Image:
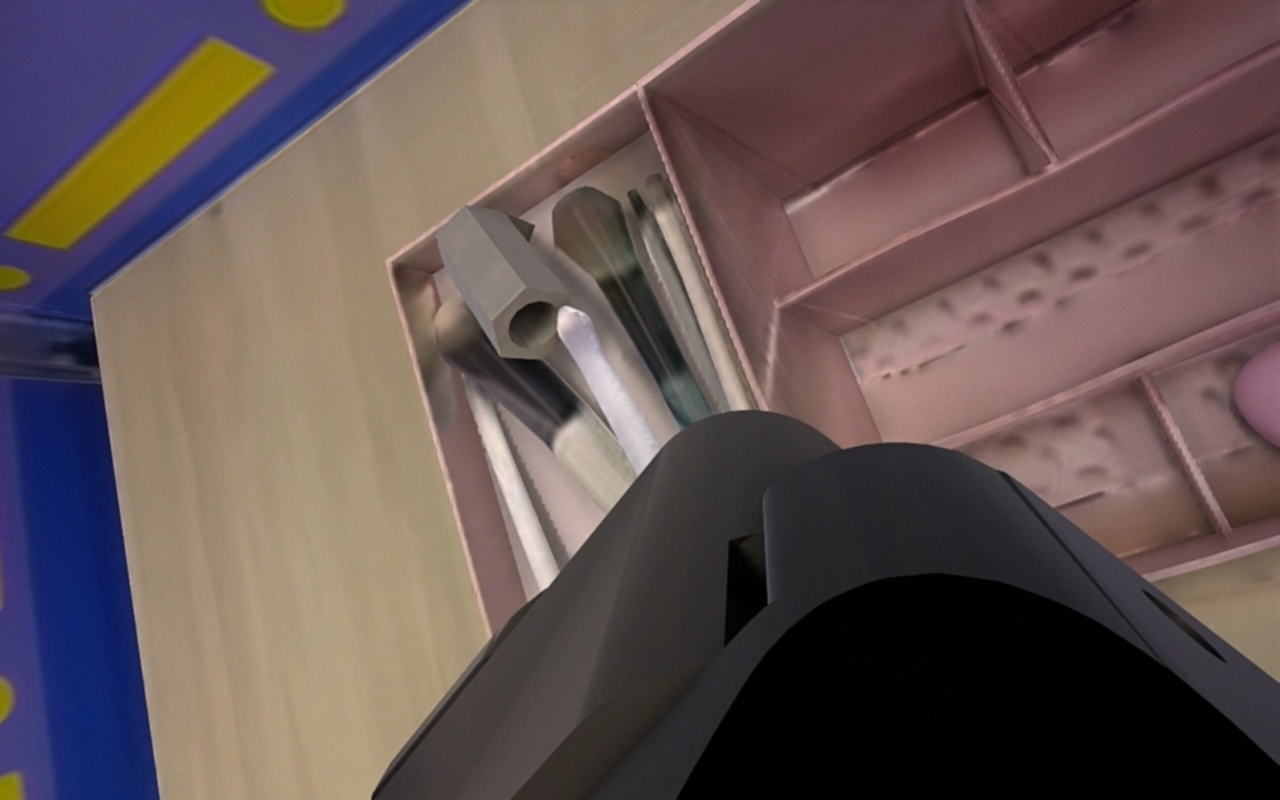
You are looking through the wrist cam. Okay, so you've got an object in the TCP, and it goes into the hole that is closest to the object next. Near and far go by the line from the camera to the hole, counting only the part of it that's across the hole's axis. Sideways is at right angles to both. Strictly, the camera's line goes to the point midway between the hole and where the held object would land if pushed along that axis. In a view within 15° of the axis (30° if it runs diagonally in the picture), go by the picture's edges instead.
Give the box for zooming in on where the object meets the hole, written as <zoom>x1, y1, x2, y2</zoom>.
<zoom>460, 230, 650, 420</zoom>
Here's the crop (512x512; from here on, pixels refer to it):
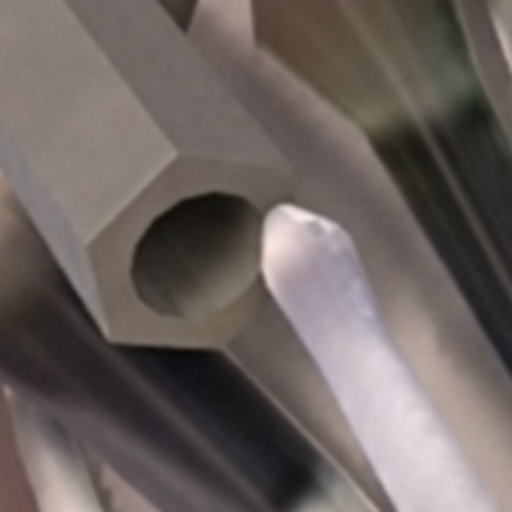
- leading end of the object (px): [283, 222]
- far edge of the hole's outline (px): [235, 300]
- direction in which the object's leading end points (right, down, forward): [-0.35, -0.56, 0.75]
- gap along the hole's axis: 3 mm
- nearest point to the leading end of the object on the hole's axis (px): [213, 273]
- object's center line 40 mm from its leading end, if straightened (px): [481, 476]
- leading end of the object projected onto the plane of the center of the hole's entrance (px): [270, 205]

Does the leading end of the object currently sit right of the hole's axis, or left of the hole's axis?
right

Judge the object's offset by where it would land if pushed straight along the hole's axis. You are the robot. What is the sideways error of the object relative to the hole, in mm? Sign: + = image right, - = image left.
+8 mm

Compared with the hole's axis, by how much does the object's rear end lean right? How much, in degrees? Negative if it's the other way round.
-5

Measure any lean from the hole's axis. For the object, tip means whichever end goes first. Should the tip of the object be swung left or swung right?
It should be swung left.

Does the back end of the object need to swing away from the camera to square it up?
Yes

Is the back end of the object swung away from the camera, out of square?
No
